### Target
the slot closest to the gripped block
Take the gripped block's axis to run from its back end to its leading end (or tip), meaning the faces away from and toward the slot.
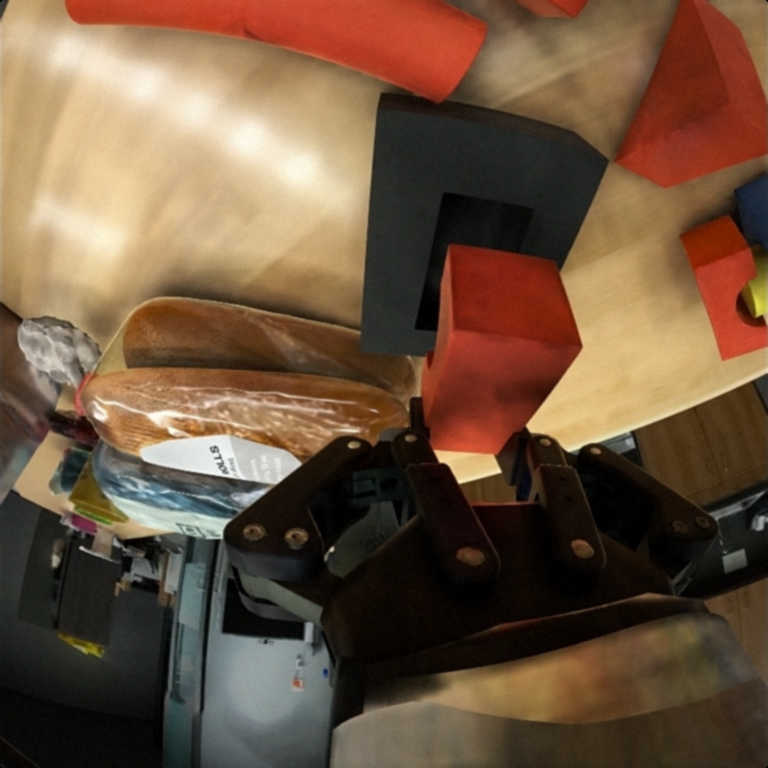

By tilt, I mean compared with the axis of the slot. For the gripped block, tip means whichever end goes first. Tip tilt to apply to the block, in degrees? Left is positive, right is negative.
+4°

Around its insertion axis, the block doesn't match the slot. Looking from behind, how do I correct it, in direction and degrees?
Clockwise by 3°

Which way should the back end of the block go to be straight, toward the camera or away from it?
Toward the camera, by 2°.

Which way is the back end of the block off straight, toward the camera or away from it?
Away from the camera, by 2°.

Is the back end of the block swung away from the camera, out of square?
Yes

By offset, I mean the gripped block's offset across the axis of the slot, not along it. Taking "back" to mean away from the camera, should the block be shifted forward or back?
forward
